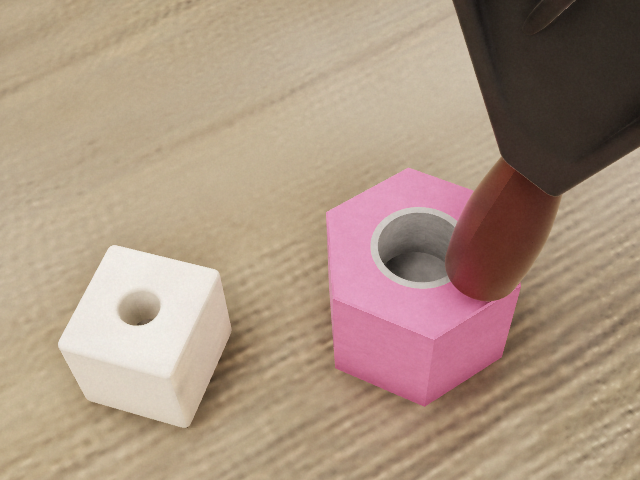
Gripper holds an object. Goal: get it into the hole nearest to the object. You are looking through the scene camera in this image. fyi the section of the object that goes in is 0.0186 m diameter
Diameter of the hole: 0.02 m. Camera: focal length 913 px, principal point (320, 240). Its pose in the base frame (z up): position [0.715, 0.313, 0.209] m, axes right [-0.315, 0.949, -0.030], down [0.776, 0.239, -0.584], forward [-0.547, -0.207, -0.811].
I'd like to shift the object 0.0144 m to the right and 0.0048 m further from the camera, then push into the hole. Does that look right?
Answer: No. That move goes the wrong way. Swing the object's back end 9 degrees to the left and 3 degrees further from the camera, pivoting on its lower end. Shift the object 0.0144 m to the left and 0.0048 m further from the camera. Then guide it straight in.

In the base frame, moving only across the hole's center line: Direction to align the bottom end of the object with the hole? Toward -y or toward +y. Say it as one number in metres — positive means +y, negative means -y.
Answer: -0.0149

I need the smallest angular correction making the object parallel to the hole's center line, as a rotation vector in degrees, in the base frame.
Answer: [9, -2, 0]

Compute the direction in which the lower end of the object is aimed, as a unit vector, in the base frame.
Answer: [-0.03, -0.16, -0.99]

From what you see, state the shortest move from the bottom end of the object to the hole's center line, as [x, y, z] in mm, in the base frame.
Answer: [-3.1, -14.9, 0.0]
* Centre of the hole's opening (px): (420, 246)
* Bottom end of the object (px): (481, 268)
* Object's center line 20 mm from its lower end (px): (506, 222)
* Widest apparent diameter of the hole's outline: 86 px
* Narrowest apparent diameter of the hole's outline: 69 px
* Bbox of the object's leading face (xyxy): [443, 236, 518, 303]
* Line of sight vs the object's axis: 33 degrees
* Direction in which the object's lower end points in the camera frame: [-0.11, 0.51, 0.85]
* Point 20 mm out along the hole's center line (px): (425, 192)
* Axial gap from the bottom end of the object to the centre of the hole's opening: 0.0015 m
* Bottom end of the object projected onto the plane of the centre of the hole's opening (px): (480, 272)
